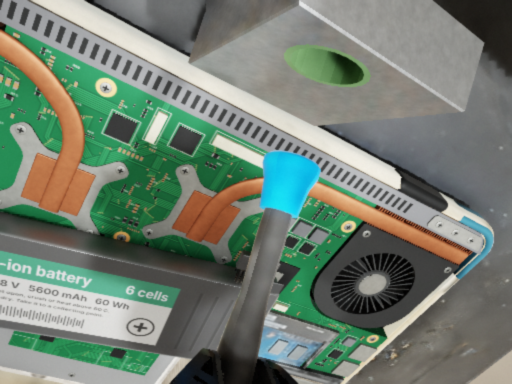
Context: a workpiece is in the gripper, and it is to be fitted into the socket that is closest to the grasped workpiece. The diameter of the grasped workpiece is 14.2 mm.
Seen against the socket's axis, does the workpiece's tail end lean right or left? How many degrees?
1.4 degrees right
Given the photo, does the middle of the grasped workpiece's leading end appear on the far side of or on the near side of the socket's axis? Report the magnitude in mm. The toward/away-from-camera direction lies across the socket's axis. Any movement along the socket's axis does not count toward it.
2.6 mm to the far side
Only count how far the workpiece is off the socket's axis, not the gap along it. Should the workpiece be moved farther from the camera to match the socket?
No
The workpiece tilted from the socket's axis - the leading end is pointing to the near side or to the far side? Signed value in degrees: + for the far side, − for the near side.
5.2
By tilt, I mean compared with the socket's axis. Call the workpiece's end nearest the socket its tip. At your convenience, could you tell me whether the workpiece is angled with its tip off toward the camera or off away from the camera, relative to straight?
Away
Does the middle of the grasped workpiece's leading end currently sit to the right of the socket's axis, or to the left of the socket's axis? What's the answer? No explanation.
left
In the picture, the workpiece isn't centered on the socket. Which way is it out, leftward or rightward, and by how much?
Leftward, 0.8 mm
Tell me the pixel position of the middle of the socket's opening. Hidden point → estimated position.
[326, 67]
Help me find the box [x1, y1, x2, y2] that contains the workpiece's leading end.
[266, 148, 321, 170]
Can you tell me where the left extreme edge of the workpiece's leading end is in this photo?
[265, 152]
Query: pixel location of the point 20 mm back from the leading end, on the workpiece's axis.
[270, 237]
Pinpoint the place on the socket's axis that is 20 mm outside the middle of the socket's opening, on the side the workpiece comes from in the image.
[302, 144]
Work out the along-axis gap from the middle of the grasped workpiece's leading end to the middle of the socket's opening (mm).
23.8
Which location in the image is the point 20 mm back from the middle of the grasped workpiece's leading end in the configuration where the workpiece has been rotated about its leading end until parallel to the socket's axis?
[268, 237]
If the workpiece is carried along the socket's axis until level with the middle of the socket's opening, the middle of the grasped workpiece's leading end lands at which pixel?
[321, 70]
